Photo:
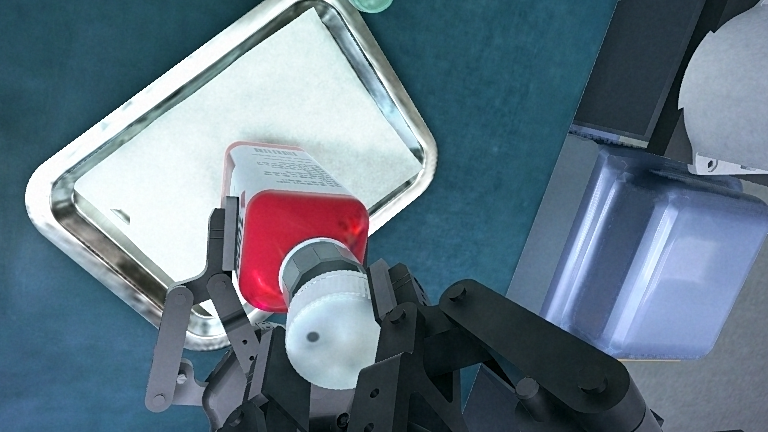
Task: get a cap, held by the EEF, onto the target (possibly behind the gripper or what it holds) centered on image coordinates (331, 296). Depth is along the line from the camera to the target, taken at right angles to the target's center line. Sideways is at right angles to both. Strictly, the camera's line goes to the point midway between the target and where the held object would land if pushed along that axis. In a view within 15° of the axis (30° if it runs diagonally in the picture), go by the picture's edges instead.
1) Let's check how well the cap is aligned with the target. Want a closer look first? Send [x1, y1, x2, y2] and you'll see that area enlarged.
[230, 180, 430, 380]
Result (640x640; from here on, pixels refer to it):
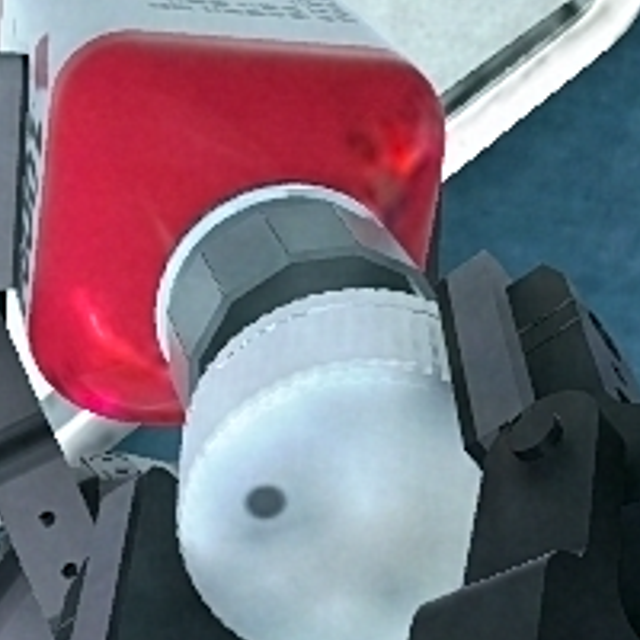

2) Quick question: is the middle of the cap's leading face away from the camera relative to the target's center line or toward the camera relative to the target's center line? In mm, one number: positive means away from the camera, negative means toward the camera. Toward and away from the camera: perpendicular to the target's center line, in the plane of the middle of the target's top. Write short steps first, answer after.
Leading end at (357, 438), target at (323, 373)
Gap along the axis ≈ 13.3 mm
Pushed straight on, it lands at (327, 384)
Its miss has a component of 12.2 px away from the camera
Scale that way ≈ 6.65 px/mm
Offset = 12.2 / 6.65 = 1.8 mm
=> 1.8

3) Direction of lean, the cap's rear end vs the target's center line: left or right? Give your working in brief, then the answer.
Leading end at (357, 438)
10 mm back along its center line: (361, 486)
If it were straight, that would be at (382, 482)
The difference has a component of 20.0 px left
At about 8.93 px/mm, that's 20.0 / 8.93 = 2.2 mm
Its rear end leans asin(2.2 / 10) = 13° that way, so its leading end points right
=> left

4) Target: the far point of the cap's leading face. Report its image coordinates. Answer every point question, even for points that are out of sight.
(424, 564)

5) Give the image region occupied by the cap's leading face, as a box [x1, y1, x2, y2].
[183, 285, 526, 579]

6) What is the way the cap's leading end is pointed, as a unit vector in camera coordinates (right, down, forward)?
[-0.13, -0.36, 0.92]

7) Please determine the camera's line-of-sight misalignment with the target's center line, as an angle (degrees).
33°

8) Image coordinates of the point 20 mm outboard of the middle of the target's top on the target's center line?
(369, 455)

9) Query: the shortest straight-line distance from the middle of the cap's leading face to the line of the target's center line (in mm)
1.9 mm

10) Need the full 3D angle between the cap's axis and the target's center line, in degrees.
14°
